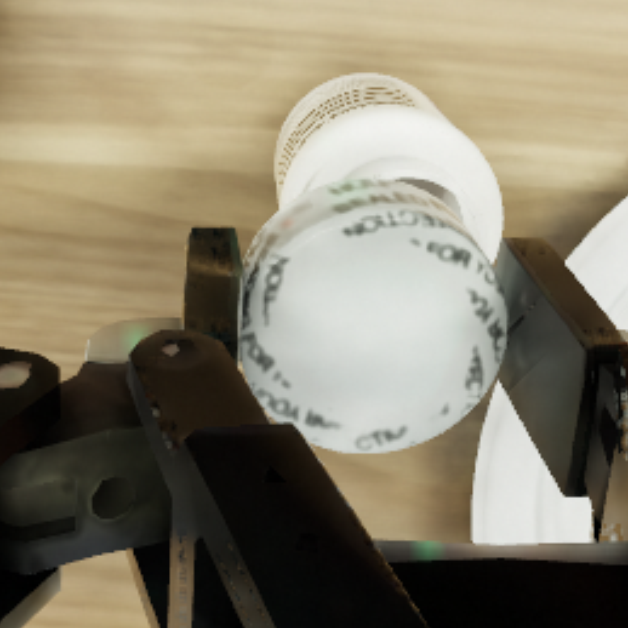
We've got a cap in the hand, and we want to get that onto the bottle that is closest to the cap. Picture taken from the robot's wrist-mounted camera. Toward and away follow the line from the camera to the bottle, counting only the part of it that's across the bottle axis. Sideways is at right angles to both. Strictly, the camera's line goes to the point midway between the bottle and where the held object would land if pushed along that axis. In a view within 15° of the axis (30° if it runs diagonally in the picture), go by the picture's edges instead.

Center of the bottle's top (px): (405,251)
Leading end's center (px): (359,288)
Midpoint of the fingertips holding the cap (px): (358,281)
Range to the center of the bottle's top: 20.8 cm
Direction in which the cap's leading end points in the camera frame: [-0.07, -0.27, 0.96]
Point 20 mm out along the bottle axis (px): (421,286)
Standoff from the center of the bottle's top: 30.9 mm
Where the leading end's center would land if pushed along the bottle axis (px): (343,234)

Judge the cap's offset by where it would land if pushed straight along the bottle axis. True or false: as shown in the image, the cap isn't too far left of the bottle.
False

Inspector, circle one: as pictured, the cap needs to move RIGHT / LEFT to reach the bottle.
Right

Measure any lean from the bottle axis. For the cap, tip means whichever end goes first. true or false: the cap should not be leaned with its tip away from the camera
false

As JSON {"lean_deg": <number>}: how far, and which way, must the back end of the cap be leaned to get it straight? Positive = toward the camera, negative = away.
{"lean_deg": 8}

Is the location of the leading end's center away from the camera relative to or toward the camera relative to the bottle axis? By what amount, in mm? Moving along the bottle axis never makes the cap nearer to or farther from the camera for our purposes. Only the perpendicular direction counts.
Toward, 7.2 mm
